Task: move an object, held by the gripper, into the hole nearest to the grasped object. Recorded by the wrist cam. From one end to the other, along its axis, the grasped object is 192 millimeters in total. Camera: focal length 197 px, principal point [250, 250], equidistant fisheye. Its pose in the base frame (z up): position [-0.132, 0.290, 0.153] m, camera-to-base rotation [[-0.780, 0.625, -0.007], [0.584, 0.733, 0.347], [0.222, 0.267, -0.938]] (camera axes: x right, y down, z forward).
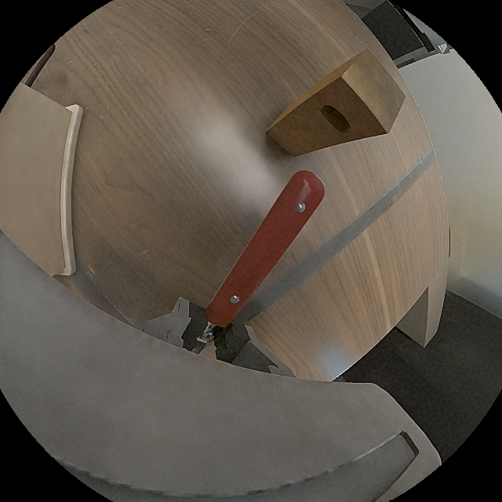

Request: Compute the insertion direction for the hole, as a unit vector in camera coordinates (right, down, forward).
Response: [0.57, -0.81, -0.10]
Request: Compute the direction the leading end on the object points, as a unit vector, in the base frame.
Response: [-0.94, -0.33, 0.06]
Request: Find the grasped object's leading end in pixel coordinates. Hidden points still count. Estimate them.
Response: [315, 176]
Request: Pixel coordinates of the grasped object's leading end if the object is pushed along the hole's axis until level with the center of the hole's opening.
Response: [347, 128]
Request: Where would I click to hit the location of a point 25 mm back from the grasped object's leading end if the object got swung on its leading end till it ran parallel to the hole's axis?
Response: [284, 220]
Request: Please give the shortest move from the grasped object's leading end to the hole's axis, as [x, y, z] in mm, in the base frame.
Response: [2.1, -6.9, -1.3]
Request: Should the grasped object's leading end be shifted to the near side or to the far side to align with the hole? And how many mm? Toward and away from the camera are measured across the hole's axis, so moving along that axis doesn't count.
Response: near side, 1.2 mm
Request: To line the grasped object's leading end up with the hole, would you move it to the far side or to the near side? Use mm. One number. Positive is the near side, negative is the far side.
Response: +1.2
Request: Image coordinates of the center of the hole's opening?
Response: [336, 119]
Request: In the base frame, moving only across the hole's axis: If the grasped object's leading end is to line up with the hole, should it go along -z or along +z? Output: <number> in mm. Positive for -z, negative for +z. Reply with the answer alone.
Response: +1.3
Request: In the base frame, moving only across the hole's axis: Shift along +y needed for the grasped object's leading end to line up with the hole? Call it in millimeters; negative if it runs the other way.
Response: -6.9
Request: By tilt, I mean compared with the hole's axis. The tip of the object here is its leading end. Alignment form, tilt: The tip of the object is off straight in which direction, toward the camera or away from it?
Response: The tip is off straight by 4° toward the camera.
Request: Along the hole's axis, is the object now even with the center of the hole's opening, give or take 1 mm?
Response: no
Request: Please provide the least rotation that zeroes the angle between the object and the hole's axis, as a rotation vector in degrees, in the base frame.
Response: [1, -3, -2]
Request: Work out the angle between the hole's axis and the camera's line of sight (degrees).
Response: 50°
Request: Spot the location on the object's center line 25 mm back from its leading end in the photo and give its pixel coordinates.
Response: [284, 221]
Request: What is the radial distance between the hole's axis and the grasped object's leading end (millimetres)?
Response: 7.3 mm
